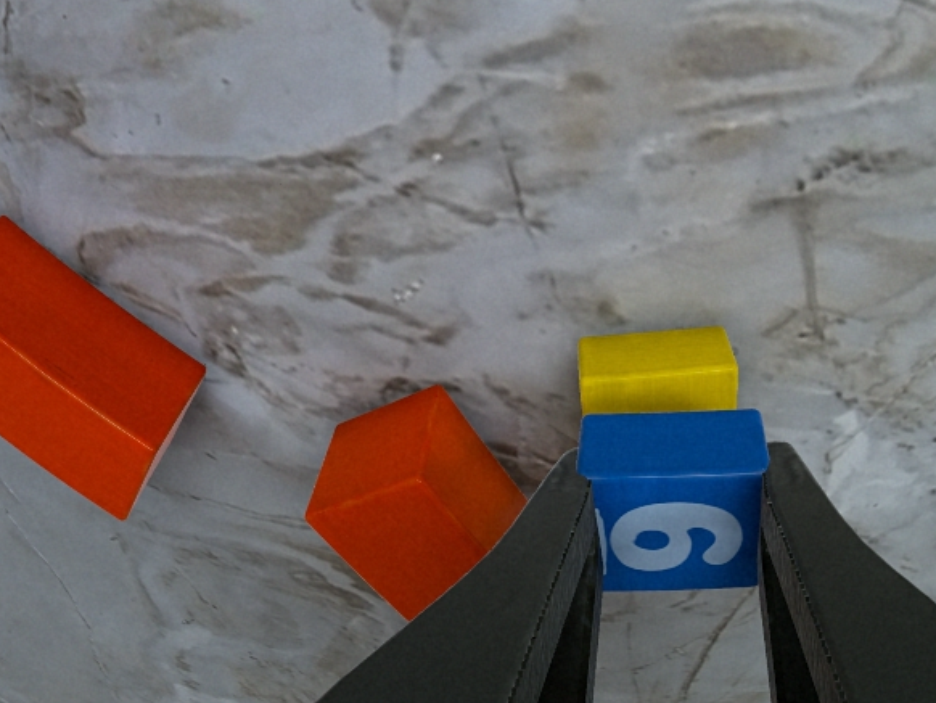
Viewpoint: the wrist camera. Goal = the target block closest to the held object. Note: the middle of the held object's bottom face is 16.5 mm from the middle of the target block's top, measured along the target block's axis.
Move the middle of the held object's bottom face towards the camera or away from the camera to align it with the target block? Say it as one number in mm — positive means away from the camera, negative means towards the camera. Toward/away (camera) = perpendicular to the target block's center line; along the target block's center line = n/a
5.9
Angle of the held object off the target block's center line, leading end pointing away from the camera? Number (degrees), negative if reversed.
-0.4
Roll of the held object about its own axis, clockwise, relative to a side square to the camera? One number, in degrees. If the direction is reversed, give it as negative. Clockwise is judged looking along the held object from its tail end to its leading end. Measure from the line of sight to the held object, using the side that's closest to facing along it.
0.3
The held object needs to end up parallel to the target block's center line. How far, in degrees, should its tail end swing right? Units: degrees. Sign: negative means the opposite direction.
6.1
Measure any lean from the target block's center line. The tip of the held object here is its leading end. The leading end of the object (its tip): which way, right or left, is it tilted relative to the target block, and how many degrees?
Right, 6.1°
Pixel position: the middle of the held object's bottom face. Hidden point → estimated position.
x=672, y=472
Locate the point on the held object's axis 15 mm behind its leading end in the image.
x=674, y=540
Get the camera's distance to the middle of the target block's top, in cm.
14.2 cm
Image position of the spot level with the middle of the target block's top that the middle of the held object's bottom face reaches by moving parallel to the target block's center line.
x=661, y=411
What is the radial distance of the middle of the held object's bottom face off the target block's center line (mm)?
6.0 mm
